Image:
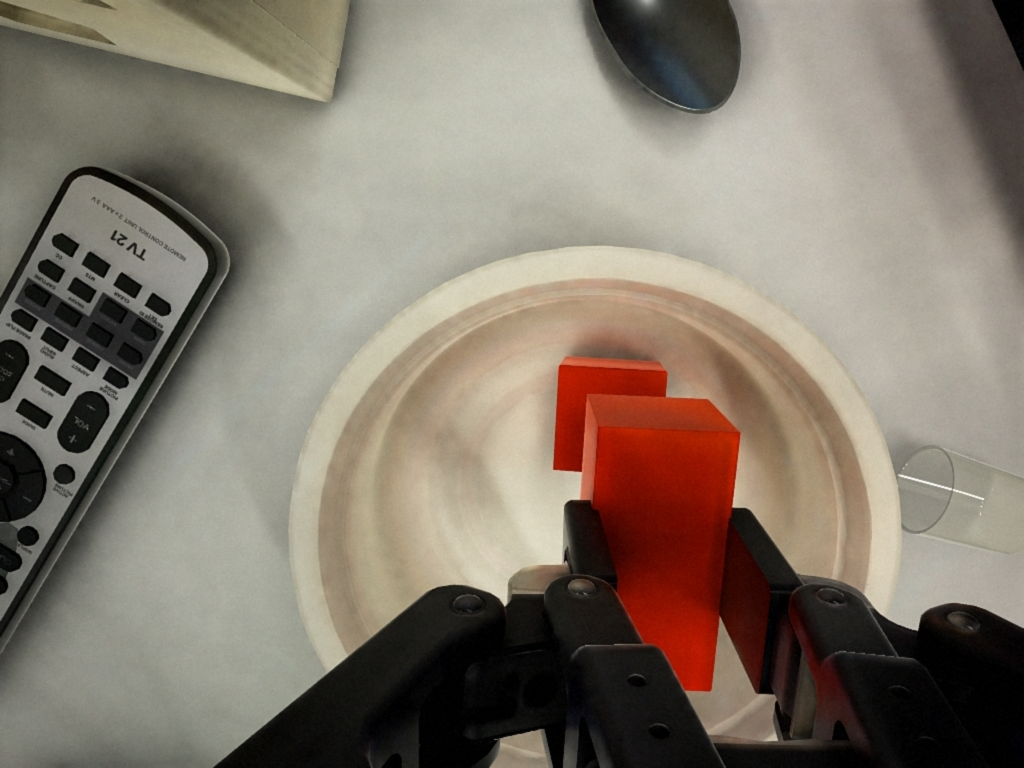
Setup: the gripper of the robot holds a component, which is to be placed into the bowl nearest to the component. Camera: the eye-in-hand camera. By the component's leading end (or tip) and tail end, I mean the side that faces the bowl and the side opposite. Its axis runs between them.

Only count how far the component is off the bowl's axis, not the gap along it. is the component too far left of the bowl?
no
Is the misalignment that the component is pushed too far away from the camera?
No
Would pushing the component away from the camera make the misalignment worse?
No
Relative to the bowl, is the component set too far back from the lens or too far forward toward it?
Too far forward toward the lens, 8.9 mm.
